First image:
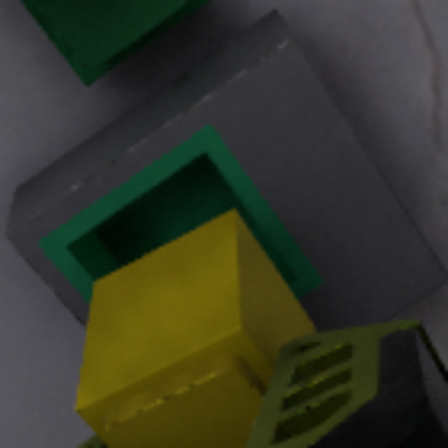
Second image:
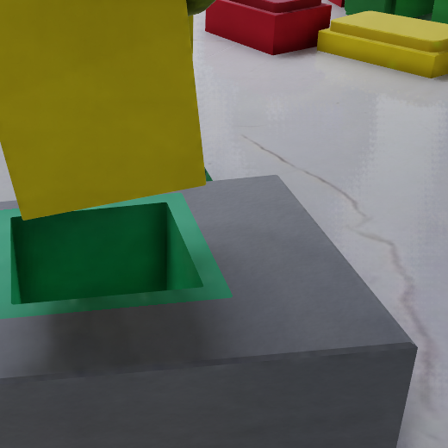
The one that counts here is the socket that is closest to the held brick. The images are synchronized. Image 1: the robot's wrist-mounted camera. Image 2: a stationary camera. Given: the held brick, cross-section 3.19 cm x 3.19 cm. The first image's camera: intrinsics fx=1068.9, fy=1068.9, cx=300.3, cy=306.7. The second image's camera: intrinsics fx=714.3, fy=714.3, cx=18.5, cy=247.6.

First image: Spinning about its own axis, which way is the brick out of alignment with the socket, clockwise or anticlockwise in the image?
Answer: It's out clockwise.

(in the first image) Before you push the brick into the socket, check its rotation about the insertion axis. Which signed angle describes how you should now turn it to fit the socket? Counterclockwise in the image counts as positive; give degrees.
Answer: +3°

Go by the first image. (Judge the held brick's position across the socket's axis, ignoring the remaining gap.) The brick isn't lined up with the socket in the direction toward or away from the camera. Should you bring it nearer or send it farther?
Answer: Nearer

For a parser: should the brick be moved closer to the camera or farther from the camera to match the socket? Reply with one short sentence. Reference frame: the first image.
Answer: It should be moved closer to the camera.

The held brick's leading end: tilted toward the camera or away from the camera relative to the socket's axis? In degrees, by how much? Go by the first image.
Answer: 8° toward

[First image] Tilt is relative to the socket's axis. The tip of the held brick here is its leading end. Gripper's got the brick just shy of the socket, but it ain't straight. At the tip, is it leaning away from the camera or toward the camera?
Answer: Toward

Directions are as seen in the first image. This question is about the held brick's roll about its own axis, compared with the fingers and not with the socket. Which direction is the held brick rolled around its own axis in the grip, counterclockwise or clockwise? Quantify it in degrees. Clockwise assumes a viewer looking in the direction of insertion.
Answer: 1° counterclockwise

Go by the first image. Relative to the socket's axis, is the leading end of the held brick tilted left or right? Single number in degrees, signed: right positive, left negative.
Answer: 5
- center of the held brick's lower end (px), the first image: (206, 304)
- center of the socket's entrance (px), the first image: (184, 263)
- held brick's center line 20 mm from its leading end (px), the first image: (207, 366)
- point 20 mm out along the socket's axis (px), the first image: (190, 303)
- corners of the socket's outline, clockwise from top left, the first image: (65, 246), (205, 151), (298, 278), (165, 365)
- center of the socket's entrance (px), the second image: (96, 248)
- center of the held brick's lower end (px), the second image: (105, 160)
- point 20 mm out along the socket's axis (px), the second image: (91, 158)
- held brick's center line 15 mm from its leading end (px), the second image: (91, 86)
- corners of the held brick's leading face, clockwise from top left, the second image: (25, 139), (177, 107), (206, 185), (22, 221)
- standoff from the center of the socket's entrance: 0.020 m
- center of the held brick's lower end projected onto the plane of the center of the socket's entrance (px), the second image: (109, 252)
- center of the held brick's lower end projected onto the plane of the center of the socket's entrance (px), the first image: (199, 264)

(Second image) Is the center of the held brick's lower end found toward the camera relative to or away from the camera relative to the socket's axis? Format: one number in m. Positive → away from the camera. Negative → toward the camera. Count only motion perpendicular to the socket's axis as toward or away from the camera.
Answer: -0.002

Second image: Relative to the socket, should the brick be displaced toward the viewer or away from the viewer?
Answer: Away from the viewer
